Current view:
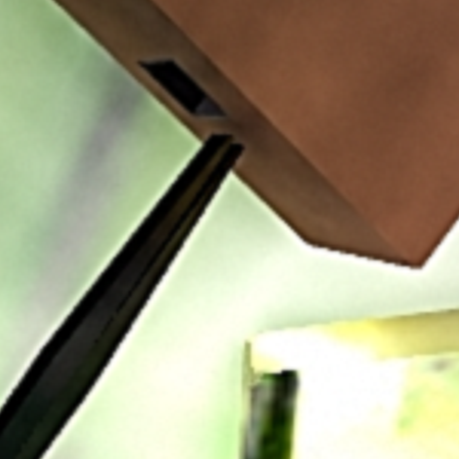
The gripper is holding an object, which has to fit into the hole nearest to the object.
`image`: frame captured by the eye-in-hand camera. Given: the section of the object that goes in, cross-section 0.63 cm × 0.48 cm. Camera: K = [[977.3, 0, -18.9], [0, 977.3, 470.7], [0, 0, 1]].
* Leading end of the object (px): (228, 139)
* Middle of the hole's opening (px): (183, 89)
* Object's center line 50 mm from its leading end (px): (12, 445)
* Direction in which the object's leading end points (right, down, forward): [0.57, -0.81, -0.12]
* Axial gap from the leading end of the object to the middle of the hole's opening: 1.6 mm
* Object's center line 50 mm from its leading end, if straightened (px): (10, 444)
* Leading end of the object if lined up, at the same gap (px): (175, 99)
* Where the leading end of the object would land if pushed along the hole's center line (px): (236, 129)
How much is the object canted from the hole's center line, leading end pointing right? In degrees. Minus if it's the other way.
0
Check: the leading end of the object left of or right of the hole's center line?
Right
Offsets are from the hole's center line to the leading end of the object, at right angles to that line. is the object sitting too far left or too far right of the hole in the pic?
too far right
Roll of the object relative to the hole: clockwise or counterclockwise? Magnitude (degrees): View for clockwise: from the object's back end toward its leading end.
Unclear from this view: somewhere between 21° clockwise and 10° counterclockwise. A closer look or another angle would help.
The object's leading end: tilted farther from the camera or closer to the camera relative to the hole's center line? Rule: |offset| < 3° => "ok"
ok
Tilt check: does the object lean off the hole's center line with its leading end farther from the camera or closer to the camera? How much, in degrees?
Closer, 1°
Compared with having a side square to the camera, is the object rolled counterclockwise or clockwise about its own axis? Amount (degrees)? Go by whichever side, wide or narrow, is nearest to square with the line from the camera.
Hard to tell from this view: somewhere between 54° clockwise and 23° clockwise. I'd look again from closer, or from another side.
